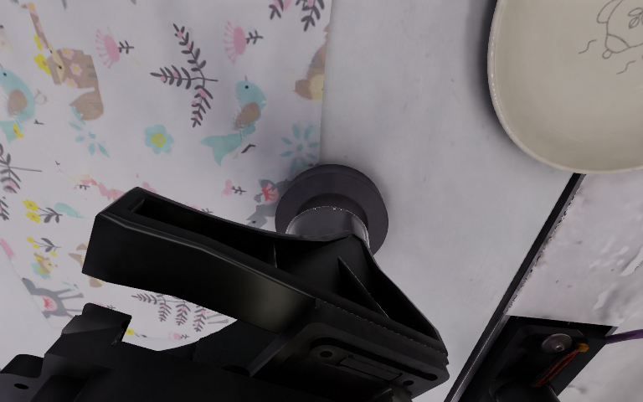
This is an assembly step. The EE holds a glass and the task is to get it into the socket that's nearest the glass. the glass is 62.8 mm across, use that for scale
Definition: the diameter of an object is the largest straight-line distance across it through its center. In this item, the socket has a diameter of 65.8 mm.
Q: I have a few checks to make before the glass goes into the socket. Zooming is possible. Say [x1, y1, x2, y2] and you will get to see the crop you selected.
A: [230, 130, 410, 310]
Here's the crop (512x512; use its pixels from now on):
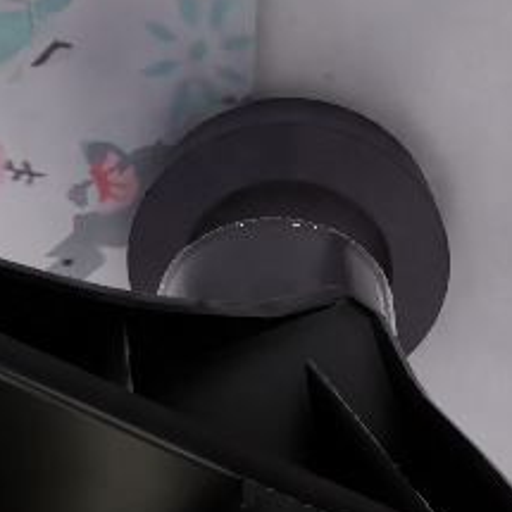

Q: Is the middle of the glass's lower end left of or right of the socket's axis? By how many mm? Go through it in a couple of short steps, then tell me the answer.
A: Leading end at (274, 313), socket at (286, 275)
Gap along the axis ≈ 31.5 mm
Pushed straight in, it lands at (277, 254)
Its miss has a component of 9.6 px left
Scale that way ≈ 3.23 px/mm
Offset = 9.6 / 3.23 = 3.0 mm
Answer: Left, 3.0 mm

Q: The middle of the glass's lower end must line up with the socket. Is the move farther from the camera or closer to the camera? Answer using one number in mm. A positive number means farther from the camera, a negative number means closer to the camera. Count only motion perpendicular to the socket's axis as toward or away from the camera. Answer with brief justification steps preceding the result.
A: Leading end at (274, 313), socket at (286, 275)
Gap along the axis ≈ 31.5 mm
Pushed straight in, it lands at (277, 254)
Its miss has a component of 20.9 px closer to the camera
Scale that way ≈ 2.78 px/mm
Offset = 20.9 / 2.78 = 7.5 mm
Answer: 7.5

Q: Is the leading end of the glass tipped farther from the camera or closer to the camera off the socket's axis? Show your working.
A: If it were straight, the glass would be seen about 35° from end-on
It's seen about 42° from end-on
Its tail end leans 42 - 35 = 7° farther from the camera, so its leading end points closer to the camera
Answer: Closer

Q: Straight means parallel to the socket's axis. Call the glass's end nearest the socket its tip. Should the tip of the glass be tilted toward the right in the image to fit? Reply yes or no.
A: yes

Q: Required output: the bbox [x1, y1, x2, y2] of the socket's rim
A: [181, 179, 392, 360]

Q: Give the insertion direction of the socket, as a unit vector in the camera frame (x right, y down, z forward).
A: [0.06, -0.43, 0.90]

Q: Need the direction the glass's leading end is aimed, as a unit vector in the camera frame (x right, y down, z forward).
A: [0.02, -0.54, 0.84]

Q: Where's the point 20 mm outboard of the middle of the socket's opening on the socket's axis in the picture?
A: (284, 312)
